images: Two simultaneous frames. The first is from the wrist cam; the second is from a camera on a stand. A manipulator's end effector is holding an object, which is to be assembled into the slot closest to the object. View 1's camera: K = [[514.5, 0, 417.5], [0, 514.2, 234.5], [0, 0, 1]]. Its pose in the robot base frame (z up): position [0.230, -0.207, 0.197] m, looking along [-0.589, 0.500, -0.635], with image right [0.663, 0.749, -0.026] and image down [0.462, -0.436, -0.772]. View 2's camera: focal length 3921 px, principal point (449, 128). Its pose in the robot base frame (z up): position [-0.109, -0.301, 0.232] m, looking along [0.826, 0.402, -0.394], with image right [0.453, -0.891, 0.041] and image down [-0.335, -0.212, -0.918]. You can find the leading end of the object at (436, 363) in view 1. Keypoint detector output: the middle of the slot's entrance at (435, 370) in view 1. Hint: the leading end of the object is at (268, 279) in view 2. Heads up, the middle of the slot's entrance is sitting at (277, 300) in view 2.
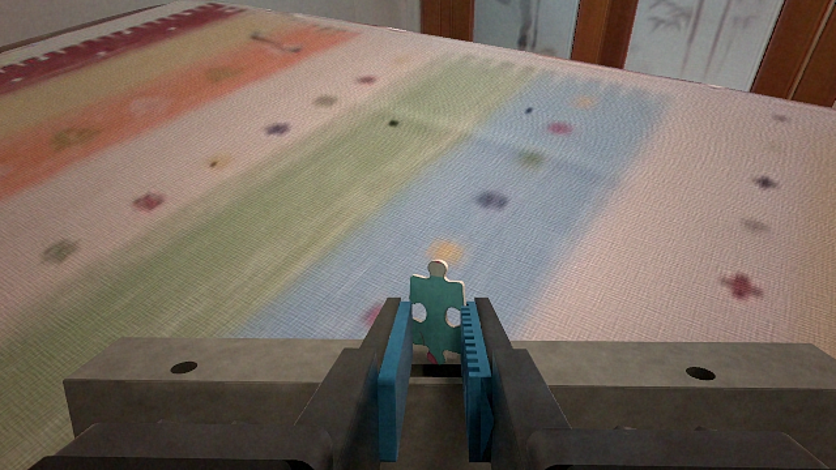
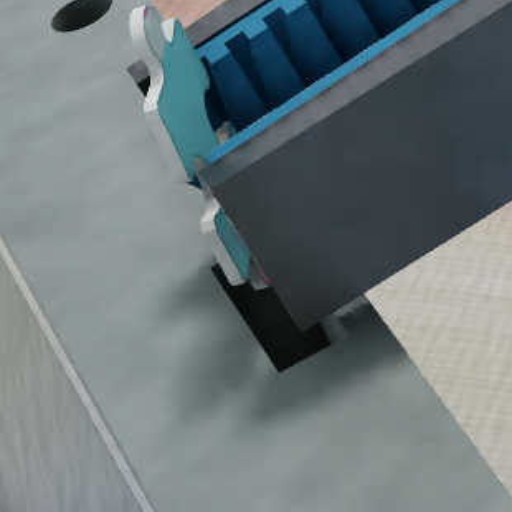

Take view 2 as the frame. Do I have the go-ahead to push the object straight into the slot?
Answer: No. Twist the object 24 degrees counterclockwise, as seen from its back end. Then slide it straight in.
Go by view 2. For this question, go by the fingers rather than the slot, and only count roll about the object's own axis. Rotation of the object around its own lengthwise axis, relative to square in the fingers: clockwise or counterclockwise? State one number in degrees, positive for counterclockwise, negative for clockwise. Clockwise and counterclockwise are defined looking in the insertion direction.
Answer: -24
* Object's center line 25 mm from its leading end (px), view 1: (436, 275)
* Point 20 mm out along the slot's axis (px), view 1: (435, 301)
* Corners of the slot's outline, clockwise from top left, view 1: (397, 363), (474, 364), (476, 377), (394, 376)
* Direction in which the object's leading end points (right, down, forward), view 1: [0.01, 0.97, 0.25]
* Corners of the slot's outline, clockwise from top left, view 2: (209, 267), (276, 231), (349, 335), (278, 373)
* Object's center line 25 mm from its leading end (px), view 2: (156, 55)
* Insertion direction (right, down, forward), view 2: [0.35, 0.79, 0.50]
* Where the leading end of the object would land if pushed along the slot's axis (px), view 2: (277, 298)
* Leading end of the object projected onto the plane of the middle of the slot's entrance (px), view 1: (437, 370)
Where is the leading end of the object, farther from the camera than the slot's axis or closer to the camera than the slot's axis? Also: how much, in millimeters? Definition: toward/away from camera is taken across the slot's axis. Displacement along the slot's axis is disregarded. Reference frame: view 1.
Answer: Closer, 0.1 mm
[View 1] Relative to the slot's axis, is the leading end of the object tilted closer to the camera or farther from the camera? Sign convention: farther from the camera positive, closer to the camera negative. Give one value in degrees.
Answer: 0
